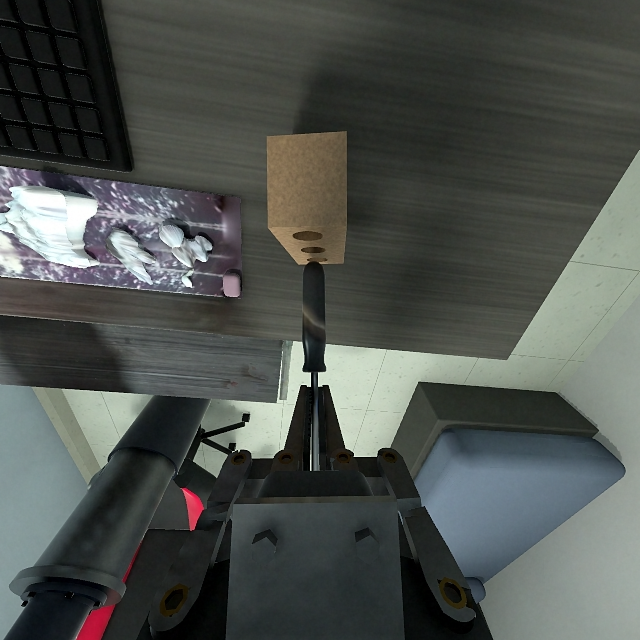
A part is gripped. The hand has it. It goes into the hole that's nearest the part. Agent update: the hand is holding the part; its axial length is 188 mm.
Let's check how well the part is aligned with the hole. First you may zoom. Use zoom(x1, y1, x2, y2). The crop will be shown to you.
zoom(260, 210, 380, 330)
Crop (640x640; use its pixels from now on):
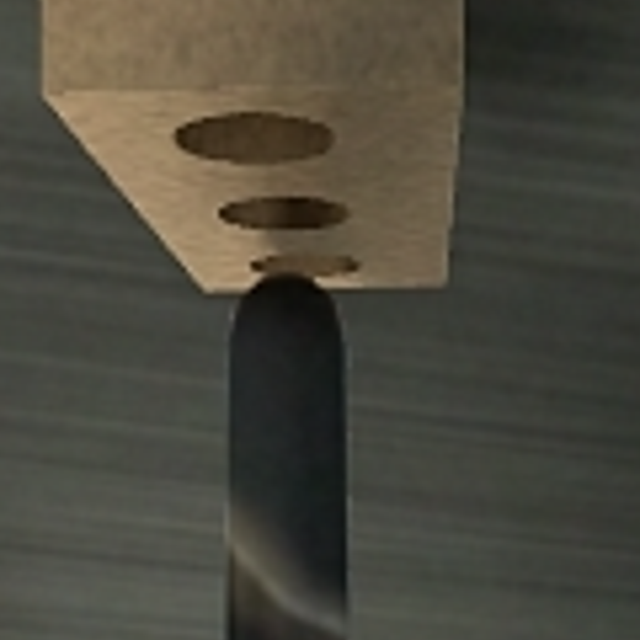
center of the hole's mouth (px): (284, 214)
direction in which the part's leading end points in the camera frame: [-0.01, -0.97, 0.24]
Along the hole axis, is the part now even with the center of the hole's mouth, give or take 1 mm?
no
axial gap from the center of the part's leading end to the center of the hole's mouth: 9 mm
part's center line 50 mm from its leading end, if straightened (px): (288, 605)
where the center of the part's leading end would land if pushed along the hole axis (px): (285, 224)
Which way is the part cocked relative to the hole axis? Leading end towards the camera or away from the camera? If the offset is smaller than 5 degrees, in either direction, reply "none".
away
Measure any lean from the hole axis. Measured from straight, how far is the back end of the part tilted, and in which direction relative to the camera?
15°, toward the camera
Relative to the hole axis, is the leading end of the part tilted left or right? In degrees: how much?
0 degrees
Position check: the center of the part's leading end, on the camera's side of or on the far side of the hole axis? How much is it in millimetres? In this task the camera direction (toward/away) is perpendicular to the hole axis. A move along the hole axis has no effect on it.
Unclear from this view: somewhere between 5 mm to the camera's side and 8 mm to the far side. A closer look or another angle would help.
